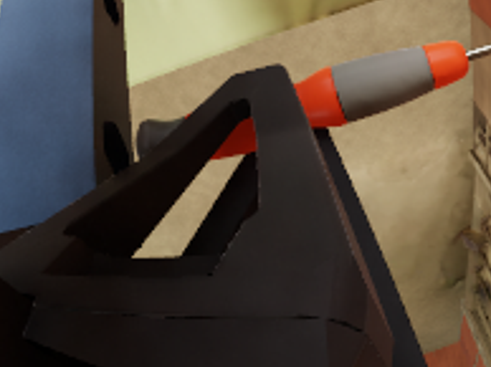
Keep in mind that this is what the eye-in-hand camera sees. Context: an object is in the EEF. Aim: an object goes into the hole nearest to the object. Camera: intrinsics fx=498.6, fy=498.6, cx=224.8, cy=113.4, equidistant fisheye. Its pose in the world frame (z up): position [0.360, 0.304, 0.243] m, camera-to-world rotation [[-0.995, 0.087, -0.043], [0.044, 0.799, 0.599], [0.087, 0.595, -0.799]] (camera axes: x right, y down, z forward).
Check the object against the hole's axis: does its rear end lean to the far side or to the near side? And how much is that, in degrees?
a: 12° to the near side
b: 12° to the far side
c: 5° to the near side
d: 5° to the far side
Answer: a

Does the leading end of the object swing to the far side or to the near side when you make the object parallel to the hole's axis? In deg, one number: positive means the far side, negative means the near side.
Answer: -12

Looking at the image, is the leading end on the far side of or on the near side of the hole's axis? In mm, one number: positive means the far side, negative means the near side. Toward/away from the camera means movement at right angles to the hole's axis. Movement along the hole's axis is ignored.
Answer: 0.1

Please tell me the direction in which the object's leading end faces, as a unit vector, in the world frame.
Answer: [0.92, 0.36, -0.16]

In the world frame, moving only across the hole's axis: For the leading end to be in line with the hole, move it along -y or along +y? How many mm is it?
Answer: 1.8 mm -y

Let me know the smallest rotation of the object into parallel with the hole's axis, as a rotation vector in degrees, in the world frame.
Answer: [2, -9, -7]

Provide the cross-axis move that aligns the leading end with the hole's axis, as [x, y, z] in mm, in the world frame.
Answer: [0.5, -1.8, -1.4]
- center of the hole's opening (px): [116, 151]
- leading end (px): [146, 151]
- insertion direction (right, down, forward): [-0.95, 0.28, 0.11]
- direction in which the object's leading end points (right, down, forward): [-0.91, 0.28, 0.31]

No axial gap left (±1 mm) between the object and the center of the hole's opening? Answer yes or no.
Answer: no
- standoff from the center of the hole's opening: 8.0 mm
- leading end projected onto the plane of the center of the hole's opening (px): [119, 159]
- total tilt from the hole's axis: 12°
